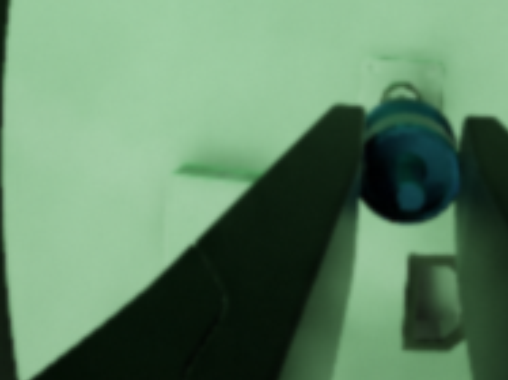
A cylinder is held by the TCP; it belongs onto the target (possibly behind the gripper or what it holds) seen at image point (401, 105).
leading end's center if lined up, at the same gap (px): (402, 123)
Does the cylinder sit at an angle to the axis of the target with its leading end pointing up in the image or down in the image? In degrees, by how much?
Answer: up, 7°
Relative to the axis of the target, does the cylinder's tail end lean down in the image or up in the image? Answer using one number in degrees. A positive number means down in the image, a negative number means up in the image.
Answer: 7
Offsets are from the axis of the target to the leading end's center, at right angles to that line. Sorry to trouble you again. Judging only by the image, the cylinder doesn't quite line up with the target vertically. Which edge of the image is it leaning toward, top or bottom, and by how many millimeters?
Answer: Bottom, 3.2 mm
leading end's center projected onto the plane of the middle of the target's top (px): (403, 121)
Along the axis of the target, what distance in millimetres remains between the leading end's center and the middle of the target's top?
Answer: Hard to tell from nearly end-on: roughly 26 to 40 mm. A side view would help.
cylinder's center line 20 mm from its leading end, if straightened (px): (407, 168)
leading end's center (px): (405, 144)
